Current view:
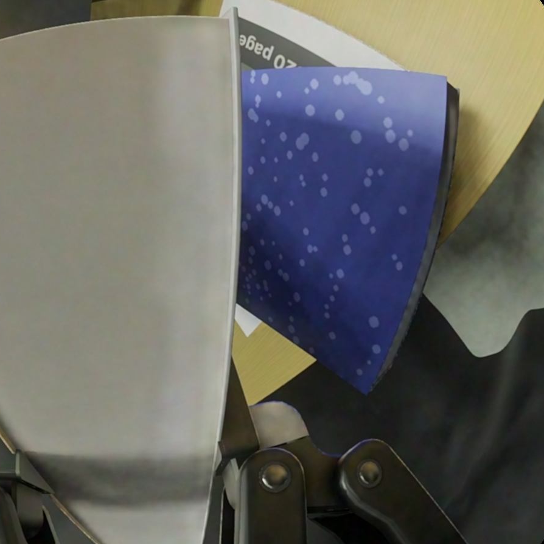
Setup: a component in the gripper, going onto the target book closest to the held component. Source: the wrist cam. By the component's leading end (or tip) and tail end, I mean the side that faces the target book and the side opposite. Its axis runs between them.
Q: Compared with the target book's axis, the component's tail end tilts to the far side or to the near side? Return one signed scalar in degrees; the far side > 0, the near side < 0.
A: 22

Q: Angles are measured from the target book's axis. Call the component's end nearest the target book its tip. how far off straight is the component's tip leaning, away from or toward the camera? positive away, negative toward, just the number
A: -22°

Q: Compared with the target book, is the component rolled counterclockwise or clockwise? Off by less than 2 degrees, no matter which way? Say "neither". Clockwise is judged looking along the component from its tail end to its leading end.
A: neither

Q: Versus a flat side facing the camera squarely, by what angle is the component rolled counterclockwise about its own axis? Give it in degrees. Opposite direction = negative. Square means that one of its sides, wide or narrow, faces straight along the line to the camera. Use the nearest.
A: -24

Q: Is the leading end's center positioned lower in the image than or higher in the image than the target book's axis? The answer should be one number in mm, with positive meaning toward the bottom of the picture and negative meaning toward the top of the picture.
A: 15.1

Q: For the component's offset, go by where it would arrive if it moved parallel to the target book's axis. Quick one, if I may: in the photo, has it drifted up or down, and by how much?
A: Down, 15.1 mm

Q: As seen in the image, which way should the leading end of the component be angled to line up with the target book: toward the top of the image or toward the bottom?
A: top

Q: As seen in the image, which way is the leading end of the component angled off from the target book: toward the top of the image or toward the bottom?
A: bottom

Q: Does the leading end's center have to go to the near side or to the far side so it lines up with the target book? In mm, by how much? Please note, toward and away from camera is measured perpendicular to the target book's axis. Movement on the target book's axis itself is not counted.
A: Near side, 0.7 mm

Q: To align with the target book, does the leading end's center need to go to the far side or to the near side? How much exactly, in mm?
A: Near side, 0.7 mm
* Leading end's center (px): (161, 249)
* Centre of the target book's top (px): (237, 200)
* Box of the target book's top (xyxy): [141, 75, 447, 396]
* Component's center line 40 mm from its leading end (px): (90, 256)
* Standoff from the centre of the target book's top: 62.7 mm
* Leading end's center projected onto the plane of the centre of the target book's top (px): (243, 222)
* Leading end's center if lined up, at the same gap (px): (153, 223)
